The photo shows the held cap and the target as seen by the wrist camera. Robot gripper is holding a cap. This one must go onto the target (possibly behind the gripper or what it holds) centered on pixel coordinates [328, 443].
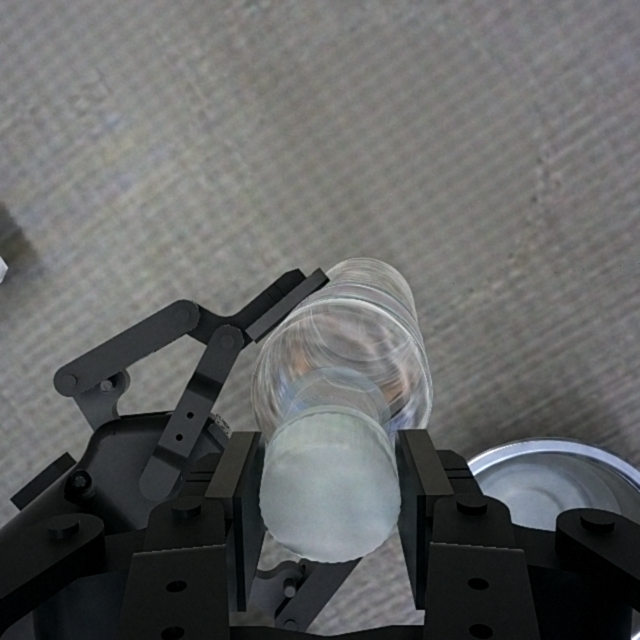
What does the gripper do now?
Swing the cap's back end 6° to the left and 7° toward the viewer, pivoting on its leading end. Shift the cap 1.6 mm to the left. Then push it straight on.
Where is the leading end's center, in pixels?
[330, 465]
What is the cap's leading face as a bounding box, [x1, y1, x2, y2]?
[264, 404, 396, 522]
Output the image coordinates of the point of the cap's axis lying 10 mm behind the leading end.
[329, 489]
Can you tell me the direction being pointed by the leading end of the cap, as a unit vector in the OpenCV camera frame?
[0.03, -0.32, 0.95]
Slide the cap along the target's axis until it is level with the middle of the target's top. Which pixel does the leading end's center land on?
[334, 443]
